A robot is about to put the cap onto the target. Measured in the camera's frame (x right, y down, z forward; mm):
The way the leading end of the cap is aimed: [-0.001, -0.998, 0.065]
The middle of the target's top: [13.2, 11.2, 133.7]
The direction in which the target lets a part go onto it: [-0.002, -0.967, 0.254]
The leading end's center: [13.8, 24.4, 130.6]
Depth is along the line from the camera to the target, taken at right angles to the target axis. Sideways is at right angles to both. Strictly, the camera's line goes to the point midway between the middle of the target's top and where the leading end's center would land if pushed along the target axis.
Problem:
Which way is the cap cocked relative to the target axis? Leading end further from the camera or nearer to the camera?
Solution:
nearer
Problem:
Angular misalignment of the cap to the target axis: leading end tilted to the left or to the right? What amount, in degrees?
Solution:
right, 1.2°
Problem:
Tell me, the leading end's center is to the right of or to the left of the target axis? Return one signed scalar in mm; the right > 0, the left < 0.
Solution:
+0.6
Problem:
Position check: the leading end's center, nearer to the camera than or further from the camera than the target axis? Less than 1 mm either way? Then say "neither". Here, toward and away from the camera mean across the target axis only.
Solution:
neither
